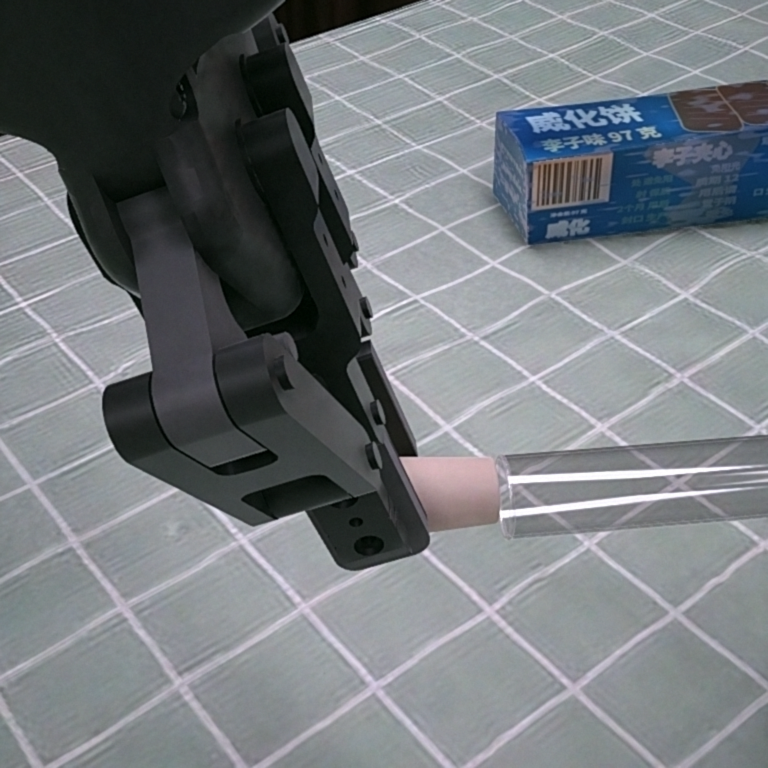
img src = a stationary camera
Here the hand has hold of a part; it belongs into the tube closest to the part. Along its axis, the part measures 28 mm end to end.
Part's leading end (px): (495, 490)
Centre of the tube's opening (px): (501, 497)
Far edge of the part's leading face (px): (490, 490)
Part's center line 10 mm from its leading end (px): (452, 493)
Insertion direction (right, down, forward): [1.00, -0.07, 0.06]
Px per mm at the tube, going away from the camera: 0.7
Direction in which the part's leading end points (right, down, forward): [1.00, -0.06, 0.05]
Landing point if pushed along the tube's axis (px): (498, 489)
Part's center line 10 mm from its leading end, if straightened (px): (452, 493)
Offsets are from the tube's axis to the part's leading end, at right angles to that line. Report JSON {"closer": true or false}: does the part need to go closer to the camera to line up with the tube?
{"closer": true}
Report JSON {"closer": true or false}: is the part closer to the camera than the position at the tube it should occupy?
{"closer": false}
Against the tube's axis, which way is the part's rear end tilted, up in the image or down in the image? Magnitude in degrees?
Up, 1°
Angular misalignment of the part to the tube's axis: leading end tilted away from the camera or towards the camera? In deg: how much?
Towards, 1°
